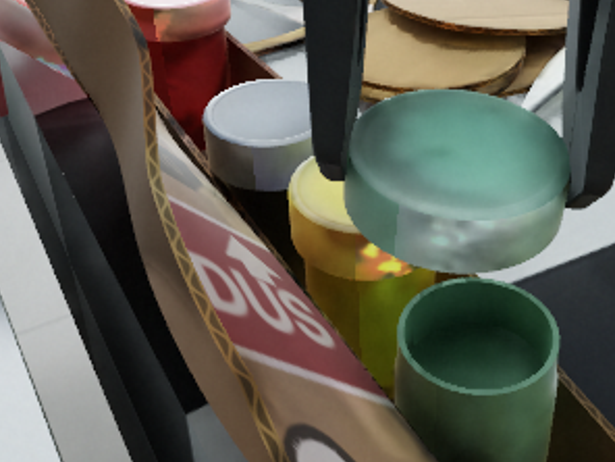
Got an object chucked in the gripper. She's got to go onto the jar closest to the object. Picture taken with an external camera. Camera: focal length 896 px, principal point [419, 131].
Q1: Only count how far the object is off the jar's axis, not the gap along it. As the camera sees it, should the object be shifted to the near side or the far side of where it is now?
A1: the far side
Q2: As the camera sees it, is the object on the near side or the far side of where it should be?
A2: the near side
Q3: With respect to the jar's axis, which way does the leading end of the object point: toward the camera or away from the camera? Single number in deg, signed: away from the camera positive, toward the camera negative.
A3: 2
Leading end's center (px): [452, 198]
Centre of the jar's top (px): [478, 331]
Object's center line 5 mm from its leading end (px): [456, 170]
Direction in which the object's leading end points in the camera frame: [-0.09, 0.82, 0.56]
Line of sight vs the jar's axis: 45°
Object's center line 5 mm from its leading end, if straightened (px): [454, 169]
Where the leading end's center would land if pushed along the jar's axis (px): [447, 333]
